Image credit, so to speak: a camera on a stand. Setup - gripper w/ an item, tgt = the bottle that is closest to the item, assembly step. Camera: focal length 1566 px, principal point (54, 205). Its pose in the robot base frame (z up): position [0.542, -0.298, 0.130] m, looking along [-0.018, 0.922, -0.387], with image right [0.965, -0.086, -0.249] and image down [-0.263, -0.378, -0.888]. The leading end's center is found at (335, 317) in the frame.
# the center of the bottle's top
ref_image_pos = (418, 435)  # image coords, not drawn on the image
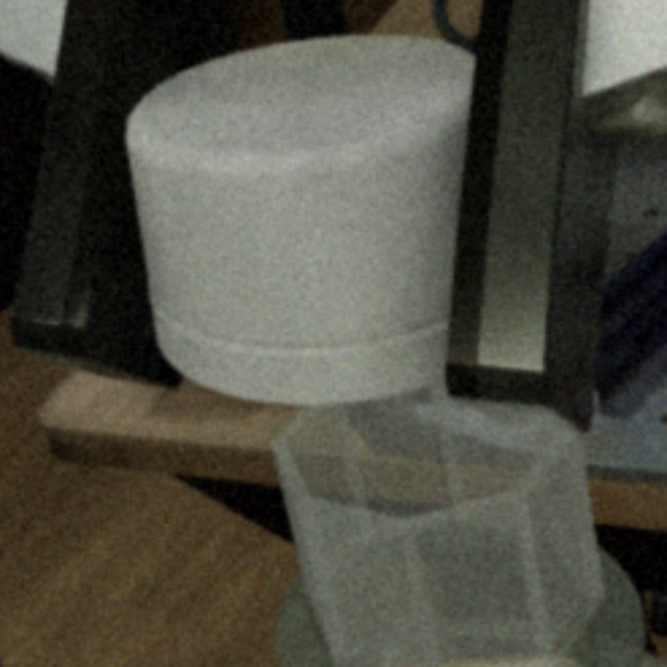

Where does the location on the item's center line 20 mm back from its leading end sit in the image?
(305, 110)
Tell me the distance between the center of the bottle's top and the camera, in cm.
14.2 cm
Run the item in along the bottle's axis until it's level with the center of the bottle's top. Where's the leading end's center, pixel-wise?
(355, 415)
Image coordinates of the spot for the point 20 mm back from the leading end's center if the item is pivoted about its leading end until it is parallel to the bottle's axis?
(292, 111)
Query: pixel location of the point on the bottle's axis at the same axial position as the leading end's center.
(399, 334)
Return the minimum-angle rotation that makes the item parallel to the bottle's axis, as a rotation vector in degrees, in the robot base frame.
[-1, -3, 0]
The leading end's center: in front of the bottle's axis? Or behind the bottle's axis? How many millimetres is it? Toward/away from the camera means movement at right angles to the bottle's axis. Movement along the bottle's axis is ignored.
Behind, 5 mm
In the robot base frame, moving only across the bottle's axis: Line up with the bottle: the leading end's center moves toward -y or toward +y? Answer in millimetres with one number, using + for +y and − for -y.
-6
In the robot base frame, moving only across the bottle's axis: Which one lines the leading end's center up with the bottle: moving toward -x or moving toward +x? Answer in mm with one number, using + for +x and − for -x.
4
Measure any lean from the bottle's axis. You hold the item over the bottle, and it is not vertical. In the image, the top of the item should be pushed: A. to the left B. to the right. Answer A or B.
A
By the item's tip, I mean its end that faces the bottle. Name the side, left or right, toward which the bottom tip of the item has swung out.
left
